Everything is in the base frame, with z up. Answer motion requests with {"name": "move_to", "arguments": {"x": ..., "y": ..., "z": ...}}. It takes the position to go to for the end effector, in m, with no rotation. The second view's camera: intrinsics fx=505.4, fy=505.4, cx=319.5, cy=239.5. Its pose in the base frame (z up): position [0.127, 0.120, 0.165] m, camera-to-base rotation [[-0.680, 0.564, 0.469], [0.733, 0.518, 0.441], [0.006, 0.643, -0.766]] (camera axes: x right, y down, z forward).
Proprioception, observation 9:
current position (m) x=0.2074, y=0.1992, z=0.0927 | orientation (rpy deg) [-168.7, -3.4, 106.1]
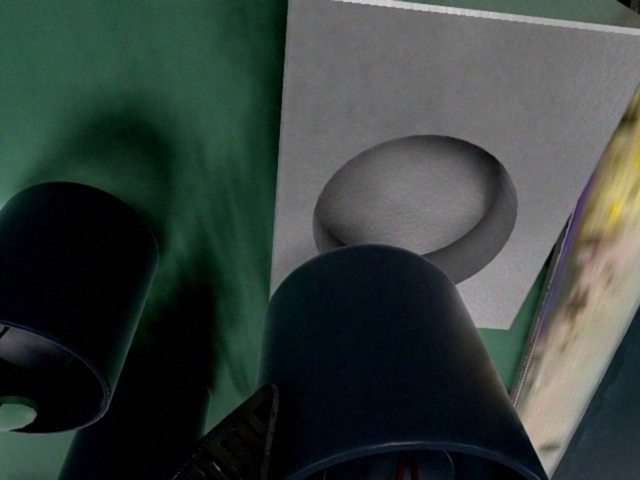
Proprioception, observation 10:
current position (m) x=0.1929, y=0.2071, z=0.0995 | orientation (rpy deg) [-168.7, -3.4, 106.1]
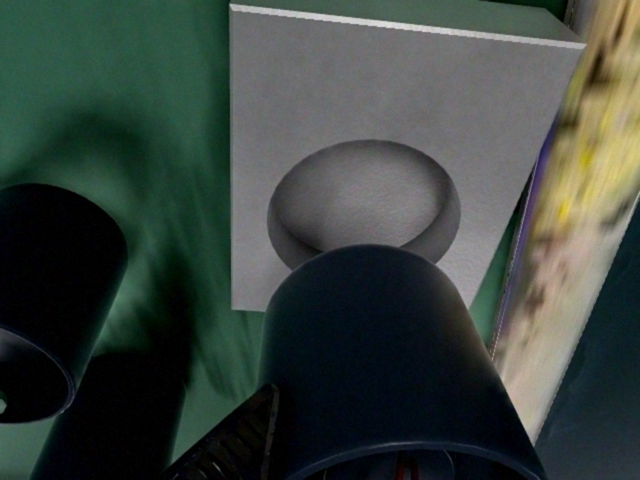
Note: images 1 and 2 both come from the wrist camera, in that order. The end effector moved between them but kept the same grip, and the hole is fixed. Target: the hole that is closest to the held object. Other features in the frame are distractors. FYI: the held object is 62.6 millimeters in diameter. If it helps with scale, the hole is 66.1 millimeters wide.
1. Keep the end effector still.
{"name": "move_to", "arguments": {"x": 0.1929, "y": 0.2071, "z": 0.0995}}
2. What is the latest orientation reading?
[-168.7, -3.4, 106.1]
